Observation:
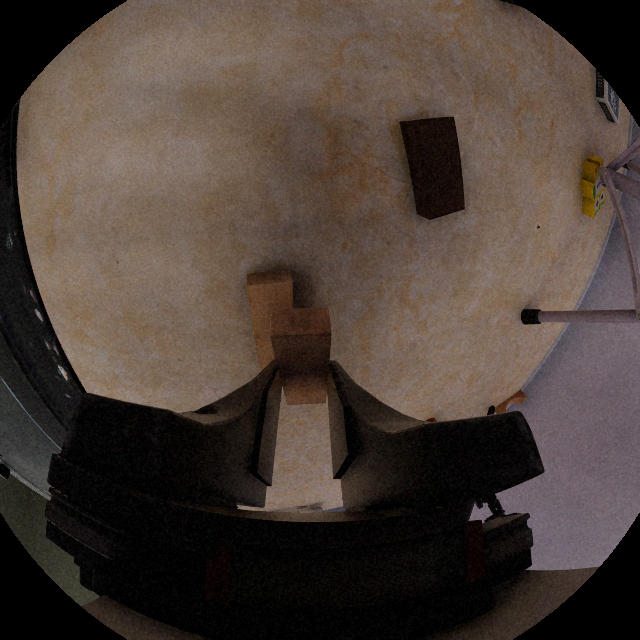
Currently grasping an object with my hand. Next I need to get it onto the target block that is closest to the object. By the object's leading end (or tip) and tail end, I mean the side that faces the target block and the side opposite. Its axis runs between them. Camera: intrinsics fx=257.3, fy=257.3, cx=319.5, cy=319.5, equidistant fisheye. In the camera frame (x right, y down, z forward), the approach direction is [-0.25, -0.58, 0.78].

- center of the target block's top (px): (274, 337)
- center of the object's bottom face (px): (303, 354)
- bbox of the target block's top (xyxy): [245, 279, 296, 380]
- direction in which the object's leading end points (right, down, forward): [-0.07, -0.76, 0.64]
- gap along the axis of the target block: 2.2 cm
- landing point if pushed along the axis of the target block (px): (296, 329)
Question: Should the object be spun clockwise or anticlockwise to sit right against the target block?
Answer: clockwise
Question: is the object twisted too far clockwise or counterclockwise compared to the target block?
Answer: counterclockwise
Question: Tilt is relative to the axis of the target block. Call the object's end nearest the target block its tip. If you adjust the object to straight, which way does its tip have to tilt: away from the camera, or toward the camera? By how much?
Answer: Away from the camera, 12 degrees
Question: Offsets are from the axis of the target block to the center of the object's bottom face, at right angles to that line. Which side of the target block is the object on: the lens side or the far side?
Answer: the lens side
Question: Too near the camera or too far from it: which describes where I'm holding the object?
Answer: Too near the camera.
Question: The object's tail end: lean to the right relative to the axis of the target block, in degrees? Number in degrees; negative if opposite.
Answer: -11
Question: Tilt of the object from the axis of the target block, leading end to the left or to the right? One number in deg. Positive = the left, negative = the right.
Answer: -11
